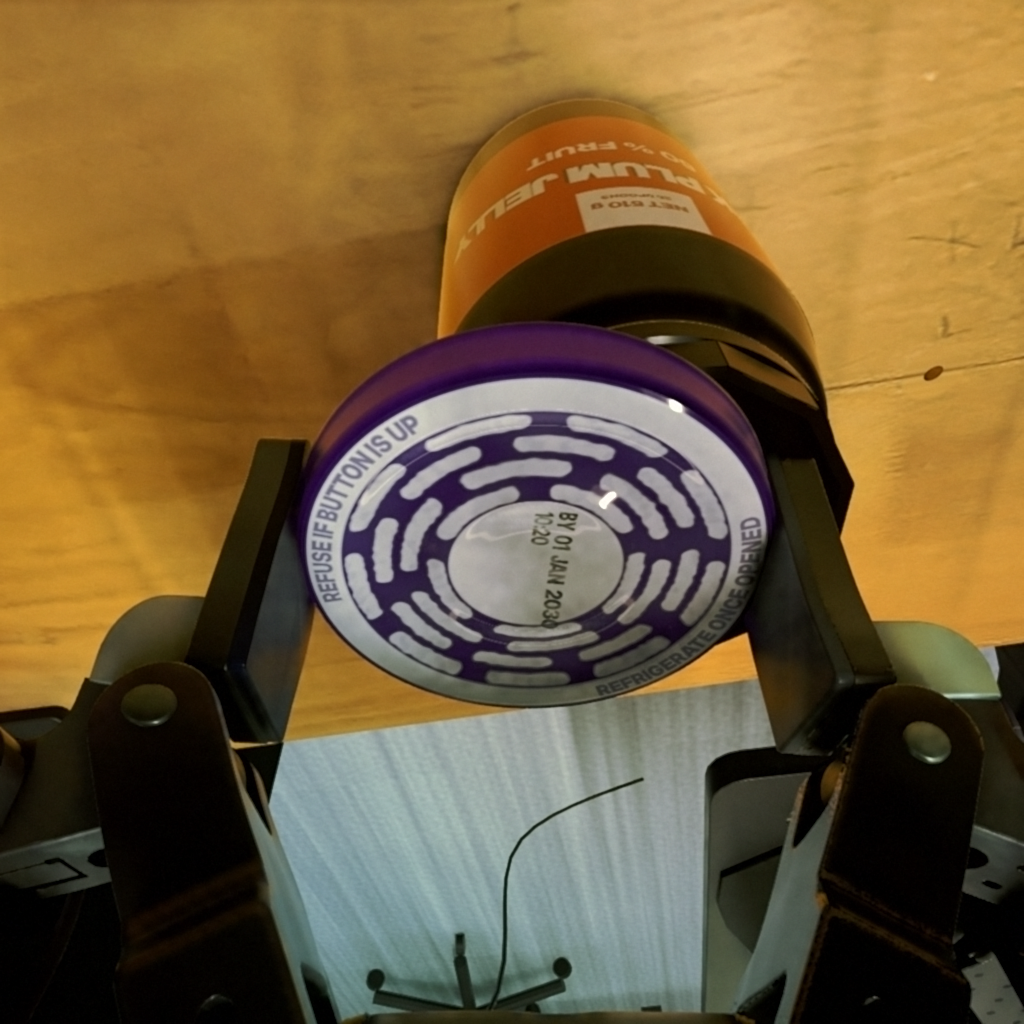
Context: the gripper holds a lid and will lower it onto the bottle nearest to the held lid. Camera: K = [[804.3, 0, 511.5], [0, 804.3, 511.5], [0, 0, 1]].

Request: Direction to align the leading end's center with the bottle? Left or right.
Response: Right

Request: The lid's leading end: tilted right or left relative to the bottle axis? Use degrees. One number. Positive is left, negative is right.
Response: -1

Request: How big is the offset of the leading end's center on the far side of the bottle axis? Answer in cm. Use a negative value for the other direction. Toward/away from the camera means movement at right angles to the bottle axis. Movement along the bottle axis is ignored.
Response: -0.90

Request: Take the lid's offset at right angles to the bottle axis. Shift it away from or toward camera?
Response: Away

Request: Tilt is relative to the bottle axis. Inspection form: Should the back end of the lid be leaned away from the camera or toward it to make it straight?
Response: The back end should be leaned 2° toward the camera.

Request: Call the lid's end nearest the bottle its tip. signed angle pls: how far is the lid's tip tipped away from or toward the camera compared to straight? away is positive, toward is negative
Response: -2°

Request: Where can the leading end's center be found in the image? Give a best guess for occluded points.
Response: (534, 526)

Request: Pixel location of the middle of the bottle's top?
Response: (655, 536)

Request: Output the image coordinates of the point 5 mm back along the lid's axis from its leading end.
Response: (535, 550)

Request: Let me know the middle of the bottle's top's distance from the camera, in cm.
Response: 12.6 cm

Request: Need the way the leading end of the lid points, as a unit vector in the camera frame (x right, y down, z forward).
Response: [-0.01, -0.66, 0.75]

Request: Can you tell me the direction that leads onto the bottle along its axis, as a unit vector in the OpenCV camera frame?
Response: [-0.03, -0.63, 0.78]

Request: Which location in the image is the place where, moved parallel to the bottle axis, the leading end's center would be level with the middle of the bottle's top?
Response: (532, 510)

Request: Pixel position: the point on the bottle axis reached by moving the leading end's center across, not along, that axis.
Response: (659, 551)

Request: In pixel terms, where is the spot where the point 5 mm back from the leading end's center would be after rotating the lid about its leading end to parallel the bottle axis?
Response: (535, 549)

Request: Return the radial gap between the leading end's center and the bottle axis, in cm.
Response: 1.99 cm
